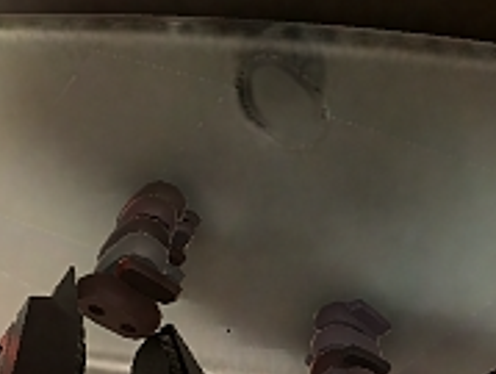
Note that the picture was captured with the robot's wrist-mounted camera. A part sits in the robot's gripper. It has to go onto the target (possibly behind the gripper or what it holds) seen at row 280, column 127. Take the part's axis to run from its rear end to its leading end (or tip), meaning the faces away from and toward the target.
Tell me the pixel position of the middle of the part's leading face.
(121, 293)

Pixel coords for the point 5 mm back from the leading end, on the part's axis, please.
(115, 311)

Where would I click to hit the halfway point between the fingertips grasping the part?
(114, 301)

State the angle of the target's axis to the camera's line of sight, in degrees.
48

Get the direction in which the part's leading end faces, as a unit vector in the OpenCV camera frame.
[0.31, -0.81, 0.49]

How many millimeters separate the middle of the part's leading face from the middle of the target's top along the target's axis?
2.5 mm

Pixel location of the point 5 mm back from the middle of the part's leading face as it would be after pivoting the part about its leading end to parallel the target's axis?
(117, 309)

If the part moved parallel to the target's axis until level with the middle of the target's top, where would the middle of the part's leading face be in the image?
(123, 286)

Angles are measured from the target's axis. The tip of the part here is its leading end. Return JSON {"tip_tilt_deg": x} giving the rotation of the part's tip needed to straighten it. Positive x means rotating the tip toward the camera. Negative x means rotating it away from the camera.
{"tip_tilt_deg": -12}

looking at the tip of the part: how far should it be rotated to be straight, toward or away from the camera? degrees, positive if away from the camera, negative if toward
+12°

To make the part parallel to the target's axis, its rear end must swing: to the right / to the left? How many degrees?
5° right

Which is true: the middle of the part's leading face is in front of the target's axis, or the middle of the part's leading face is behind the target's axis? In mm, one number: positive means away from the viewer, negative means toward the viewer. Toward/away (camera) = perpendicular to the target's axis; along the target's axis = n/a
+2.4

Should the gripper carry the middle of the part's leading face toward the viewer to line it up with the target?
yes
